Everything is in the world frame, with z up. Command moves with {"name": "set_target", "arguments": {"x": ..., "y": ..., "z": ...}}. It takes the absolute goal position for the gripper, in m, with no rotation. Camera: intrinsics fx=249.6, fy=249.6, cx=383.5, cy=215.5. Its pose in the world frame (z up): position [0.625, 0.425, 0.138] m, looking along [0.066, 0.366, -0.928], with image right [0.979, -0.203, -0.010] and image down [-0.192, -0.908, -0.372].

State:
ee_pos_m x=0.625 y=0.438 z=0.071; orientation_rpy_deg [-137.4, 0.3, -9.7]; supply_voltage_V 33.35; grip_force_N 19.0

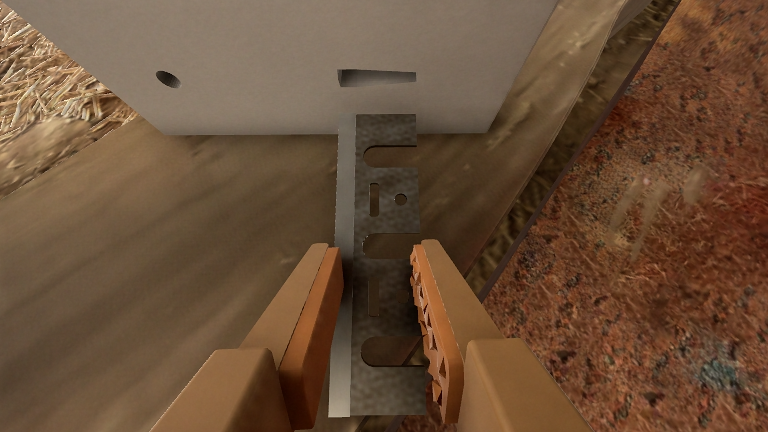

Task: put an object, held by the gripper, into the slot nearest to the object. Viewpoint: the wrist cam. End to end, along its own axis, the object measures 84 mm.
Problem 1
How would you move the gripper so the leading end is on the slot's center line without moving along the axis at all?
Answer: {"name": "set_target", "arguments": {"x": 0.625, "y": 0.438, "z": 0.067}}
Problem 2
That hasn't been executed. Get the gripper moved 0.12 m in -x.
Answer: {"name": "set_target", "arguments": {"x": 0.505, "y": 0.438, "z": 0.071}}
